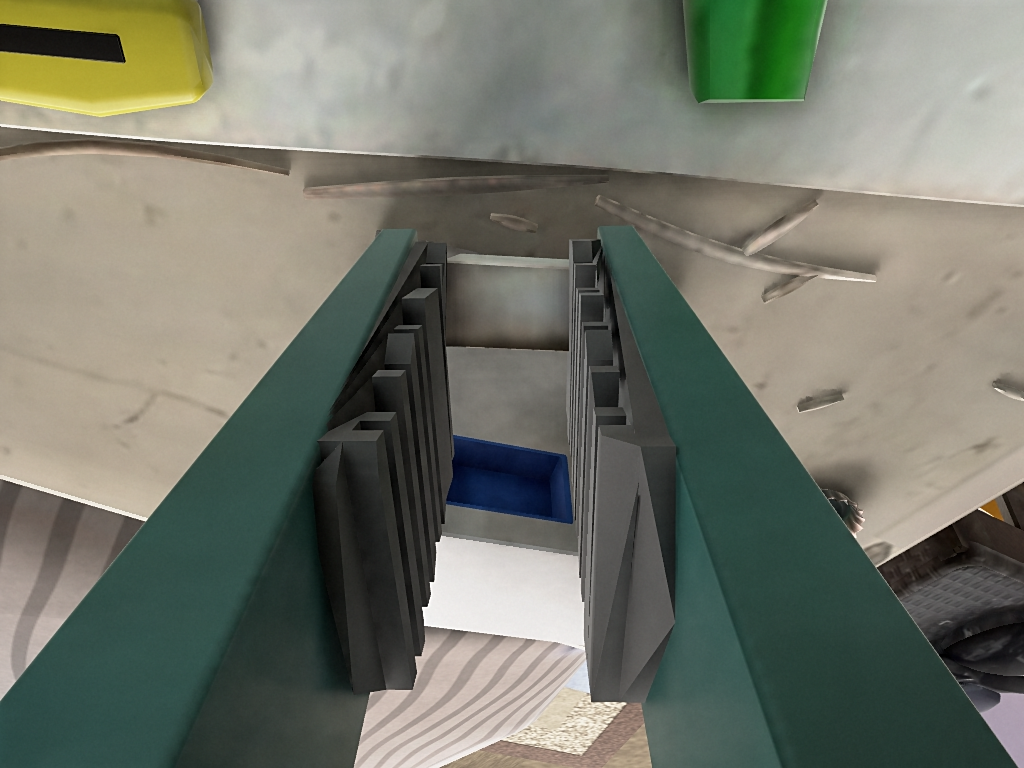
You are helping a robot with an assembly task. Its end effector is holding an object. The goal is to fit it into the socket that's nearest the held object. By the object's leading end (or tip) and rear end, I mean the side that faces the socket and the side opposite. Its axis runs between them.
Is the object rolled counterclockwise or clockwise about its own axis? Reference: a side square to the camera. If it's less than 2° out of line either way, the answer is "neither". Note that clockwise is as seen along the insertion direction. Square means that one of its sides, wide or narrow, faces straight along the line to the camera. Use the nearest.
Clockwise

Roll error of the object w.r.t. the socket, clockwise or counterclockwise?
Clockwise

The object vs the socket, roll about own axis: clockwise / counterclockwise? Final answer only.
Clockwise

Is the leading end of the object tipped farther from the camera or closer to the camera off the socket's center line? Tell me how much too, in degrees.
23° closer

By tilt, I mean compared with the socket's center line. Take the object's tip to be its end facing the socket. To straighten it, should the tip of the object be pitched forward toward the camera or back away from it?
The tip should be pitched back away from the camera.

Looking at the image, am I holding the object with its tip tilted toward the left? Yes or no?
No

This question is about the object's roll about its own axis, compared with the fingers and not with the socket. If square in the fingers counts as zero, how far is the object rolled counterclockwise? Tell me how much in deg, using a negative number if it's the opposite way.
-8
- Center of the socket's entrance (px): [502, 476]
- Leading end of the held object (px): [514, 340]
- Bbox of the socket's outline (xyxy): [434, 435, 566, 520]
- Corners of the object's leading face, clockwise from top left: [433, 346], [453, 330], [587, 335], [584, 353]
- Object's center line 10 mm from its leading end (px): [515, 261]
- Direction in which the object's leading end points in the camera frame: [-0.01, 0.96, 0.27]
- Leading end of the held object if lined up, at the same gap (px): [552, 349]
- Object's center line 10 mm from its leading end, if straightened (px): [536, 275]
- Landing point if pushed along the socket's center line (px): [469, 470]
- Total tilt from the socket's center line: 30°
